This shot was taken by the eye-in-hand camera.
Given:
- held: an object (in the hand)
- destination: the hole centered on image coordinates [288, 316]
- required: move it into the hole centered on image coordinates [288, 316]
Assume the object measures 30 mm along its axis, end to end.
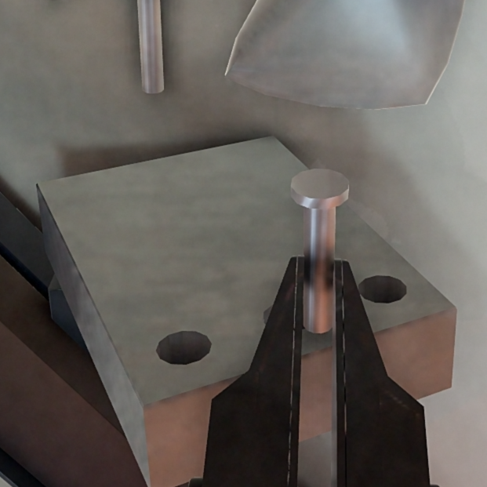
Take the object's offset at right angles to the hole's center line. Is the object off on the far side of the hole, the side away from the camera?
No
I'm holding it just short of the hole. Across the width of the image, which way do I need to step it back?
To the left.
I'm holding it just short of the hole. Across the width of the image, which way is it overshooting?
To the right.
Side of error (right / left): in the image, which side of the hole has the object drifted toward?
Right
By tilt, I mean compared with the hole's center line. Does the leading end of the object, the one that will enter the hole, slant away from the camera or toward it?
away
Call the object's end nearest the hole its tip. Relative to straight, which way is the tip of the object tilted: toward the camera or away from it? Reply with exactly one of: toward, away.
away
